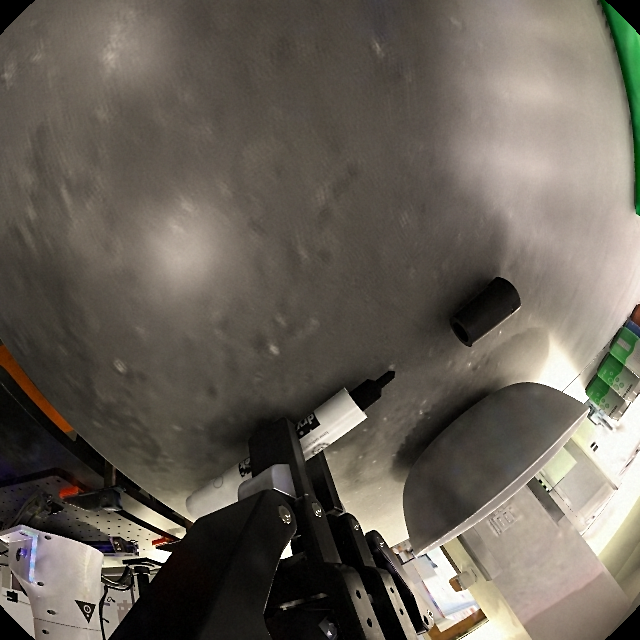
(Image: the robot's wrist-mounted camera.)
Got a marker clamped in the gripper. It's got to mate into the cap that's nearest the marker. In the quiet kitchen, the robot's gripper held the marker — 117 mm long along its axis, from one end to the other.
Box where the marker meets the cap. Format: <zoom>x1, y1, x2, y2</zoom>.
<zoom>310, 210, 520, 420</zoom>
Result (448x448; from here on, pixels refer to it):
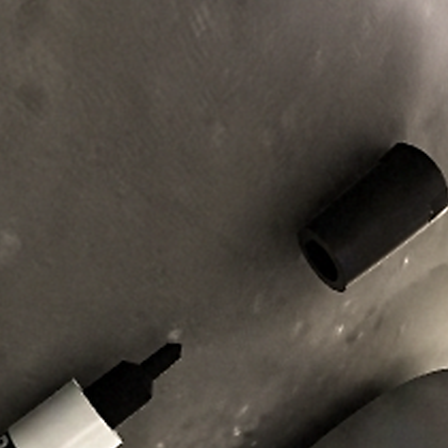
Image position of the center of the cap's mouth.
(321, 260)
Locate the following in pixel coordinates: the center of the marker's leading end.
(182, 343)
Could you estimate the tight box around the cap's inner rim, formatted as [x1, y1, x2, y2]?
[305, 238, 337, 281]
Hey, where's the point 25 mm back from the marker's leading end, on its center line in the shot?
(81, 423)
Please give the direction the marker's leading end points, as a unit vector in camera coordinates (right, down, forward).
[0.79, -0.61, 0.03]
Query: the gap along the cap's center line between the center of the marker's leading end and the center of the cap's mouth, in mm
34.2 mm
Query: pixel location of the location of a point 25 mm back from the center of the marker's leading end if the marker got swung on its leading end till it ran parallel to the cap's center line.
(75, 414)
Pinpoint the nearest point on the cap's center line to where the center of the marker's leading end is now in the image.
(189, 357)
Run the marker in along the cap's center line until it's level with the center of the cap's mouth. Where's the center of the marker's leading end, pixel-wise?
(315, 246)
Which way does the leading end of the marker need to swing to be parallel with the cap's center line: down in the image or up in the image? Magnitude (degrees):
down, 4.7°
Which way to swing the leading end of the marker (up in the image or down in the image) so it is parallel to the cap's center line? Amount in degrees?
down, 4.7°
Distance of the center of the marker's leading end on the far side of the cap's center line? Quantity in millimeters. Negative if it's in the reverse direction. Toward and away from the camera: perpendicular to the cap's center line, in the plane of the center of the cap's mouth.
-1.8
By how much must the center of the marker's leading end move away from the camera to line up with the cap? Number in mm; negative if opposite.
1.8
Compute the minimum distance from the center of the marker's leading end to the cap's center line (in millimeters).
3.5 mm
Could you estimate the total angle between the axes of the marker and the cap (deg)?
4.7°
